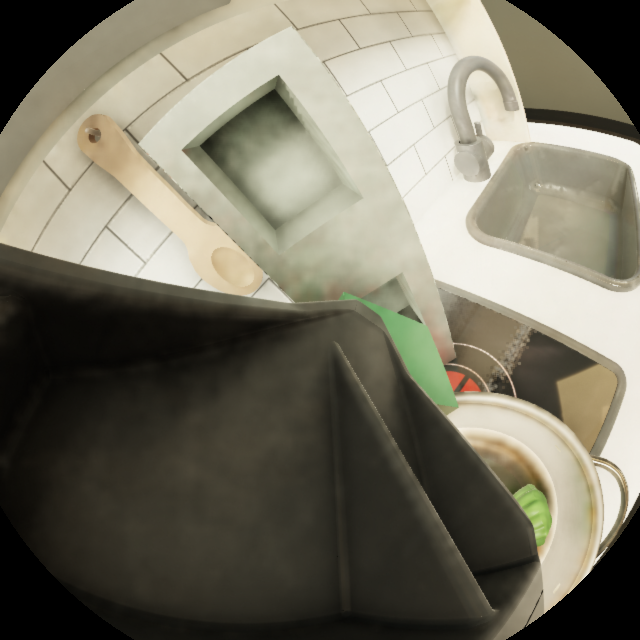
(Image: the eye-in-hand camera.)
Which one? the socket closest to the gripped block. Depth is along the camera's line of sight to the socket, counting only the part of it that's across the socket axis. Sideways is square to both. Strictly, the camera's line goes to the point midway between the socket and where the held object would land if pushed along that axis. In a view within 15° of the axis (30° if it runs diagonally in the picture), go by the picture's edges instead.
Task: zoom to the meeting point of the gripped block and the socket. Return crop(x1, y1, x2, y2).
crop(190, 170, 450, 430)
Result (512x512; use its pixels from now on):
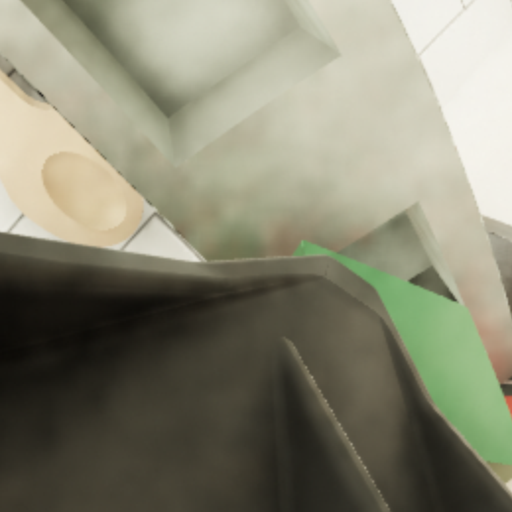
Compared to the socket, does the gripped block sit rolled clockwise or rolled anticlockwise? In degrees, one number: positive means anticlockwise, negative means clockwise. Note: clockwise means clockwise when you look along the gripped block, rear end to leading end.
+31
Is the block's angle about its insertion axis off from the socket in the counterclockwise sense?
Yes.
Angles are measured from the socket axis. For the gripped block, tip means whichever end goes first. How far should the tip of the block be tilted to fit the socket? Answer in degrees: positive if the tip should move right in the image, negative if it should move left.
-10°
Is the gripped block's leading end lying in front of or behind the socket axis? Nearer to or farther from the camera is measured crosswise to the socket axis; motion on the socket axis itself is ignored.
In front
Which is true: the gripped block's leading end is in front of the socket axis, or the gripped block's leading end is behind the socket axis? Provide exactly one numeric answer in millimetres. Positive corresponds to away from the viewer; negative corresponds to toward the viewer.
-10
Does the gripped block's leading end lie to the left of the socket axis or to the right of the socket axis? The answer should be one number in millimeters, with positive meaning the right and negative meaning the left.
-8
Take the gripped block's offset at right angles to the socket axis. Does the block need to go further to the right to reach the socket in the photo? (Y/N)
Y
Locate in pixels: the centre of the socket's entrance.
(389, 305)
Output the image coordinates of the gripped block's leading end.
(354, 322)
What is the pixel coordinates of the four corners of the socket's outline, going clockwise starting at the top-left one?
(282, 287), (418, 201), (470, 318), (365, 381)
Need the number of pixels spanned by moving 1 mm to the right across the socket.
4.5
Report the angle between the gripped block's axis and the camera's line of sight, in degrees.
48 degrees
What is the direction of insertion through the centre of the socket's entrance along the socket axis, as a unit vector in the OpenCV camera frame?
[-0.20, -0.65, 0.73]
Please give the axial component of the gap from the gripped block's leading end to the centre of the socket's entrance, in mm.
8 mm
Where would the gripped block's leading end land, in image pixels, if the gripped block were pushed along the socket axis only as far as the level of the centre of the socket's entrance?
(341, 294)
